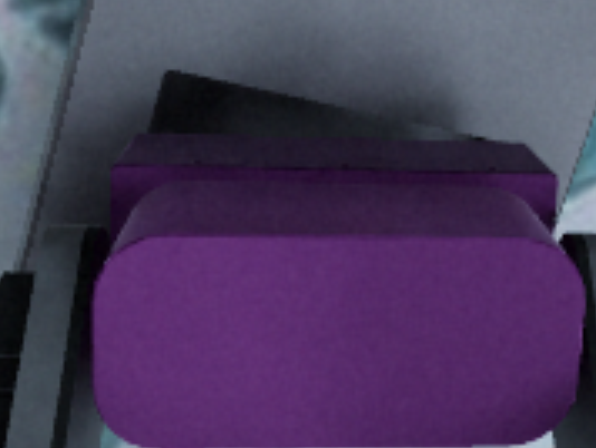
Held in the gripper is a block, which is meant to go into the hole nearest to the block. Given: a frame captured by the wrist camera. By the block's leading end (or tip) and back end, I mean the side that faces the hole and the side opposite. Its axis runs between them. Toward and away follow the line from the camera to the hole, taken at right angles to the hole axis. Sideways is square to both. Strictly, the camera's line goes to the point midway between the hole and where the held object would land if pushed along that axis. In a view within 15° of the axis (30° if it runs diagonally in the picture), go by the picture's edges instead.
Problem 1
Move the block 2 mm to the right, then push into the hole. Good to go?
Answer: Not yet. Swing the block's back end 7.4° to the right and 10.7° away from the viewer, pivoting on its leading end. Turn it 13.6° clockwise, as seen from its back end. Then make that move, and guide it straight in.
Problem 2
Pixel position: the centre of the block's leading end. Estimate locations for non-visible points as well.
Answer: (331, 232)
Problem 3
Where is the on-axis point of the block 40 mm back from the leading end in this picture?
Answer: (343, 340)
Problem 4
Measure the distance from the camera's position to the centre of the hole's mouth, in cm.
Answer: 16.8 cm
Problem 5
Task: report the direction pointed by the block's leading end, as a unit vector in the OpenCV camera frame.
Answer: [-0.11, -0.16, 0.98]
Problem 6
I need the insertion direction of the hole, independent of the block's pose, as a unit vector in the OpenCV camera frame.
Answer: [-0.31, -0.25, 0.92]
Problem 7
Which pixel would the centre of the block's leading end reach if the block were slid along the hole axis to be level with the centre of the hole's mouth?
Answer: (317, 208)
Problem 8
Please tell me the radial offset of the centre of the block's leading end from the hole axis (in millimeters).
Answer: 2 mm
